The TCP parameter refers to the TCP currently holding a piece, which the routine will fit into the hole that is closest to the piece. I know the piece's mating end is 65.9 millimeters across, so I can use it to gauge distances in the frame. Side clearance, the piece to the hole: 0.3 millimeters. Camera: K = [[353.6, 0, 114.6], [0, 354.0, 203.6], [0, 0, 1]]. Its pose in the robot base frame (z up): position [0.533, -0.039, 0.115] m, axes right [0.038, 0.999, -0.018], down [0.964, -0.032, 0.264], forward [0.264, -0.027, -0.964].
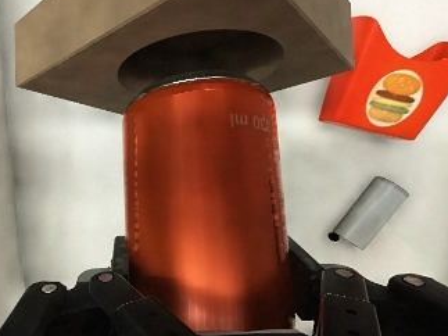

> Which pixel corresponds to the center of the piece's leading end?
(193, 98)

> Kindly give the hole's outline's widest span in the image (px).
168

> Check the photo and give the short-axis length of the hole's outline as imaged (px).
66

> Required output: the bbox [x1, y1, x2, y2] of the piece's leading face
[133, 67, 258, 120]

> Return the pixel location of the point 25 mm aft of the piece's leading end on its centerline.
(197, 151)

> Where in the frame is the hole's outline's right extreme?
(282, 61)

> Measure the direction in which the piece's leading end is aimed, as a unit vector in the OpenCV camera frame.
[-0.03, -0.99, 0.14]

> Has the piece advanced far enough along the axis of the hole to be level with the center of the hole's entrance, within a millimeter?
No

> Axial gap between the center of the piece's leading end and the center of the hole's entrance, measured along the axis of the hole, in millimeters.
6.9 mm

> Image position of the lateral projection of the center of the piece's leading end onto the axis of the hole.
(197, 88)

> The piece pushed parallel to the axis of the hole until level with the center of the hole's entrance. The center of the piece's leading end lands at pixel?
(192, 83)

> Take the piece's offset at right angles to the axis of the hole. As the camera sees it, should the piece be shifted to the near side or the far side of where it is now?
the near side

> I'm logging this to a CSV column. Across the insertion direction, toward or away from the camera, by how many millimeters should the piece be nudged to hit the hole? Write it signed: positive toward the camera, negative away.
12.1

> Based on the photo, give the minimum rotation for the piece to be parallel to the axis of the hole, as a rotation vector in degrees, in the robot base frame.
[0, 5, 0]

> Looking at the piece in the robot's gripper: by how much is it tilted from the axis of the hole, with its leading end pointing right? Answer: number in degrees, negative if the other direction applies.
-1.2

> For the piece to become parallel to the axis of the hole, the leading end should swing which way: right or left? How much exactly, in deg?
1.2° right

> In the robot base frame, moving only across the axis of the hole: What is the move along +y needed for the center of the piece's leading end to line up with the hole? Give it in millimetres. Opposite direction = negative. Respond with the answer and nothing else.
-0.8

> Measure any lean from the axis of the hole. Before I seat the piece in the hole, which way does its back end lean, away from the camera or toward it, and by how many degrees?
Toward the camera, by 5.1 degrees.

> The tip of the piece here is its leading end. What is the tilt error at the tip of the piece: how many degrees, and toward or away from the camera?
5.1° away from the camera

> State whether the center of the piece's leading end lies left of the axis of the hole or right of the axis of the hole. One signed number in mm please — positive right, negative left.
-1.7

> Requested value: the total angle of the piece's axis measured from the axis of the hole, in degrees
5.2
